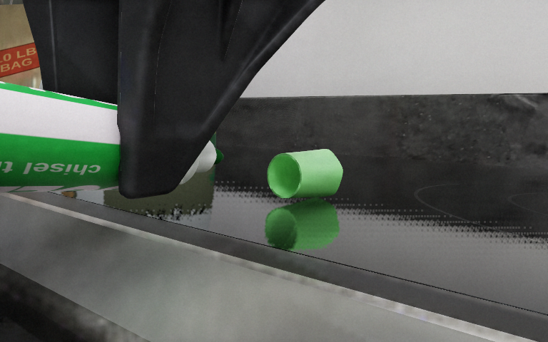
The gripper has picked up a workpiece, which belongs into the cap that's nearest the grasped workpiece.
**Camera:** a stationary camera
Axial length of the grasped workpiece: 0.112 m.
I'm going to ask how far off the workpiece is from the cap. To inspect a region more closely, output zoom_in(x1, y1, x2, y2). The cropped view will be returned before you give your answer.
zoom_in(170, 30, 390, 250)
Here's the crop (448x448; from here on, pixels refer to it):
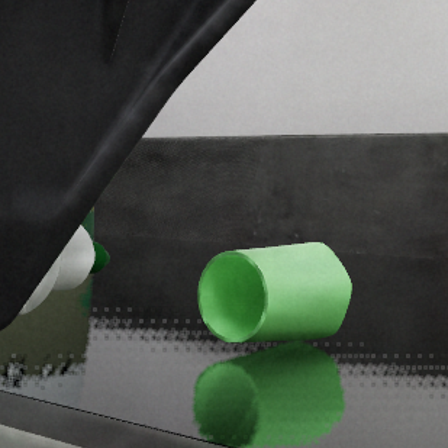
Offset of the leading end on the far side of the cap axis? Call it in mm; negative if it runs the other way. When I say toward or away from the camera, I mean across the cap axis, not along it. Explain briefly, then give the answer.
Leading end at (105, 258), cap at (231, 297)
Gap along the axis ≈ 30.6 mm
Pushed straight in, it lands at (243, 256)
Its miss has a component of 14.0 px to the near side
Scale that way ≈ 4.61 px/mm
Offset = 14.0 / 4.61 = 3.0 mm
So: -3.0
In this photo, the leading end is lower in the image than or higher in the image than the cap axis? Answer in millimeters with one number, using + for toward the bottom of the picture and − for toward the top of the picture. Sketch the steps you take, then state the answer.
Leading end at (105, 258), cap at (231, 297)
Gap along the axis ≈ 30.6 mm
Pushed straight in, it lands at (243, 256)
Its miss has a component of 39.6 px toward the top of the picture
Scale that way ≈ 5.96 px/mm
Offset = 39.6 / 5.96 = 6.6 mm
So: -6.6
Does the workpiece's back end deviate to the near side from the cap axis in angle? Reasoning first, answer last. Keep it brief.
If it were straight, the workpiece would be seen about 48° from end-on
It's seen about 36° from end-on
Its back end leans 48 - 36 = 12° to the near side, so its leading end points to the far side
So: Yes
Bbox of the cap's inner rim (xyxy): [200, 255, 264, 339]
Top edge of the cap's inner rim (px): (229, 254)
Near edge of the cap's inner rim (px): (265, 296)
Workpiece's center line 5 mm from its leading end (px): (83, 256)
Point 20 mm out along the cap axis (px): (147, 303)
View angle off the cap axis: 40°
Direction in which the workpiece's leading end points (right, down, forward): [0.48, 0.02, 0.88]
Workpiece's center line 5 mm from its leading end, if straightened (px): (77, 259)
